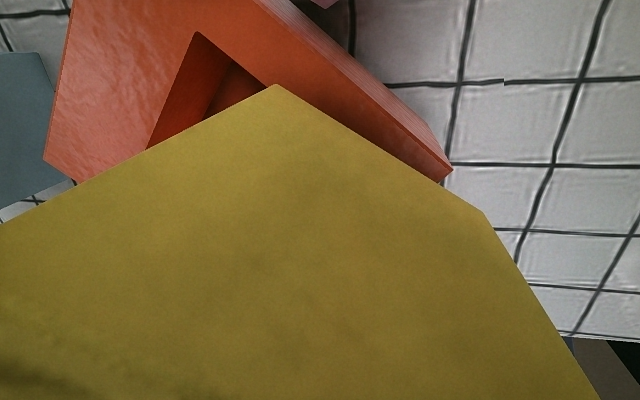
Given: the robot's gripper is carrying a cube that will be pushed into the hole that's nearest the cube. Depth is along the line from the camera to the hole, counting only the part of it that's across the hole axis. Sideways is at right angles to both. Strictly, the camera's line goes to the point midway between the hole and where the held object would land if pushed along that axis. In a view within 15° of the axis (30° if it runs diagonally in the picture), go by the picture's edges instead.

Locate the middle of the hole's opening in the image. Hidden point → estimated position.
(241, 186)

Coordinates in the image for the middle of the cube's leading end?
(324, 231)

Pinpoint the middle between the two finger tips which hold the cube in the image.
(303, 304)

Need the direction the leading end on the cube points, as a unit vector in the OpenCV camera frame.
[0.16, -0.49, 0.85]

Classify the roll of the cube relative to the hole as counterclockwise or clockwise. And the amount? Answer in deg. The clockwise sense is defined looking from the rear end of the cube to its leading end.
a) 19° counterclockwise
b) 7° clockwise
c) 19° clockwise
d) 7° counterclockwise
d

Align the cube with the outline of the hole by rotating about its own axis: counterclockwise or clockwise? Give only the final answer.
Clockwise

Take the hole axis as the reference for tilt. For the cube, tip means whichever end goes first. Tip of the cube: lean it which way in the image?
Right

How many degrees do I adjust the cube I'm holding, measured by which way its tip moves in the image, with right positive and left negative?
2°

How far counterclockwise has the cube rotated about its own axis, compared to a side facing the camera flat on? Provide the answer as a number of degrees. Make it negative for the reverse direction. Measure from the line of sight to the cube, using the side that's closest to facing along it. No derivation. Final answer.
-19
